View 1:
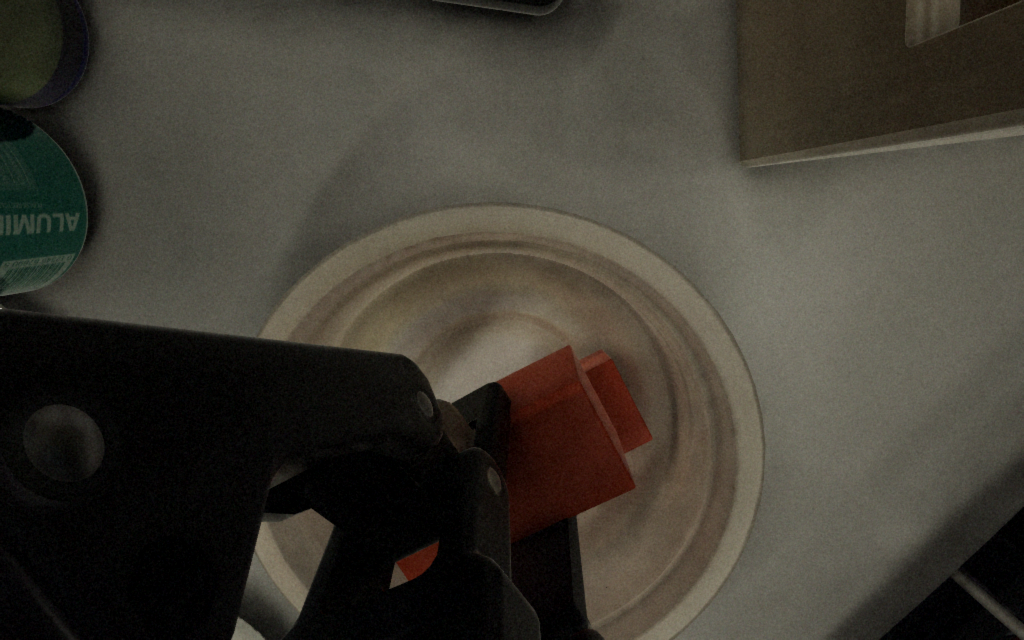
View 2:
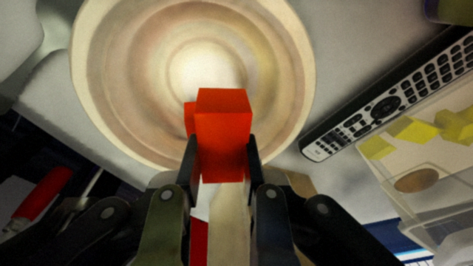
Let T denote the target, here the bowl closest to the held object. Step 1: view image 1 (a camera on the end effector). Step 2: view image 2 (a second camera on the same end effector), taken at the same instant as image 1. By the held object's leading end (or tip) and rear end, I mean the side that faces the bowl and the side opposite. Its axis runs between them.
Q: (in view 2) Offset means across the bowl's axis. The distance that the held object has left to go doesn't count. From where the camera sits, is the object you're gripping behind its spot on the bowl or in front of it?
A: Behind
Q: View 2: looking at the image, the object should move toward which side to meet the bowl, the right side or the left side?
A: the left side
